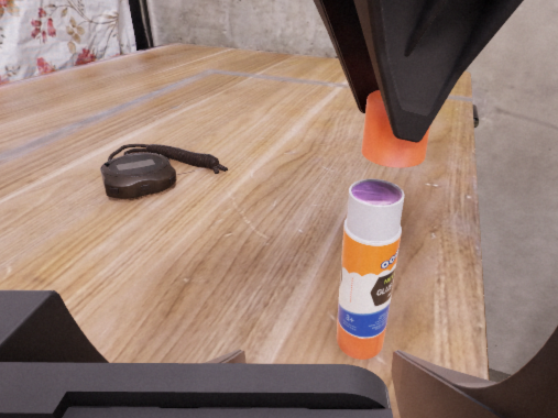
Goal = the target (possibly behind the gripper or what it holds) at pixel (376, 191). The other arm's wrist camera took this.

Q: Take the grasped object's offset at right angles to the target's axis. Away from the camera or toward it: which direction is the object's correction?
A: Toward the camera.
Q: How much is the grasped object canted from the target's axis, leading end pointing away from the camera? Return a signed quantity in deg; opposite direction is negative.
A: 1
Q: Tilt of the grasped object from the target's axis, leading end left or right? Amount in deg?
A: 0°
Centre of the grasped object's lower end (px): [392, 153]
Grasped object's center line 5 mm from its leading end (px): [394, 142]
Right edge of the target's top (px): [404, 195]
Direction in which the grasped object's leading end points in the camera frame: [-0.03, 0.87, 0.49]
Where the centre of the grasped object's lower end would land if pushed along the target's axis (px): [388, 189]
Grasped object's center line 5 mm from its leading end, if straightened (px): [394, 142]
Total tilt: 1°
